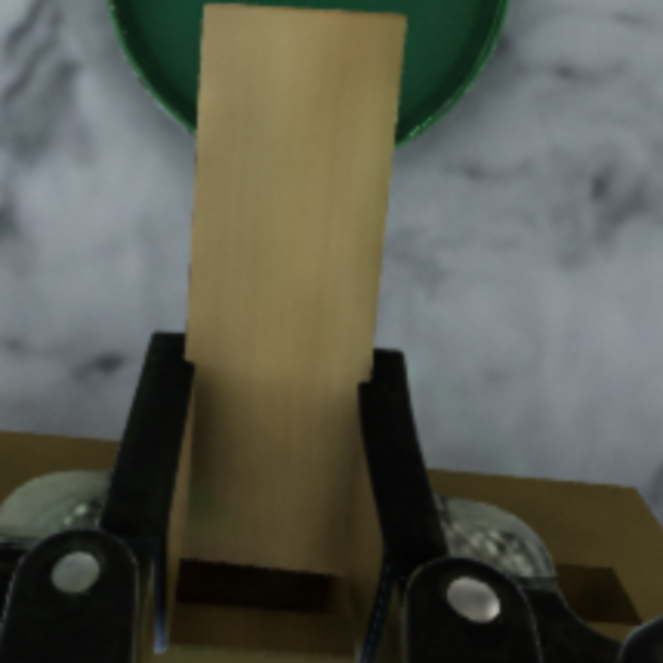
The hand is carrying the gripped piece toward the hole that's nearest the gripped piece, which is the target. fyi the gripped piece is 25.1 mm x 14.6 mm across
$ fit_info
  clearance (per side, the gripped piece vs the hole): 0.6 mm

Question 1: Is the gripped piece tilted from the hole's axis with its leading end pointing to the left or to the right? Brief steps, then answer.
Leading end at [264, 541]
50 mm back along its center line: [290, 209]
If it were straight, that would be at [314, 235]
The difference has a component of 30.0 px to the left
At about 7.69 px/mm, that's 30.0 / 7.69 = 3.9 mm
Its tail end leans asin(3.9 / 50) = 4° that way, so its leading end points to the right
Final answer: Right
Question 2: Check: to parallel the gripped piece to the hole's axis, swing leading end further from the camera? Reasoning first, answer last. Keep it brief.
If it were straight, the gripped piece would be seen about 46° from end-on
It's seen about 60° from end-on
Its tail end leans 60 - 46 = 14° further from the camera, so its leading end points nearer to the camera
Final answer: Yes
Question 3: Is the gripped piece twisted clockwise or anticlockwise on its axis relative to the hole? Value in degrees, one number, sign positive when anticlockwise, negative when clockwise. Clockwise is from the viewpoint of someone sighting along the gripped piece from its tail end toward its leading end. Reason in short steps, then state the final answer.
Across its leading end, its midline runs from [181, 532] to [348, 550]
Matched to the hole, that would run from [180, 537] to [347, 545]
So it's rolled about 7° clockwise
Final answer: -7
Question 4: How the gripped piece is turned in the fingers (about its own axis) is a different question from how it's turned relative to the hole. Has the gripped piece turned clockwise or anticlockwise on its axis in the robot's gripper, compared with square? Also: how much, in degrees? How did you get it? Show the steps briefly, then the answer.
Across its leading end, its midline runs from [181, 532] to [348, 550]
Square in the fingers, that would run from [180, 535] to [348, 547]
So it's rolled about 4° clockwise
Final answer: Clockwise, 4°
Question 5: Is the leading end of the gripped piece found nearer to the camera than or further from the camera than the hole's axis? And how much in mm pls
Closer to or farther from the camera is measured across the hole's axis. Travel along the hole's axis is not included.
Further, 0.6 mm
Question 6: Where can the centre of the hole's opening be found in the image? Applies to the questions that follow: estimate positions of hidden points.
[260, 566]
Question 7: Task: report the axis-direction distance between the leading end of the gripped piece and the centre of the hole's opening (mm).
4.3 mm
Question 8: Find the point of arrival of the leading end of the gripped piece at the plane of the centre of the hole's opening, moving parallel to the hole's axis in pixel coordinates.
[260, 563]
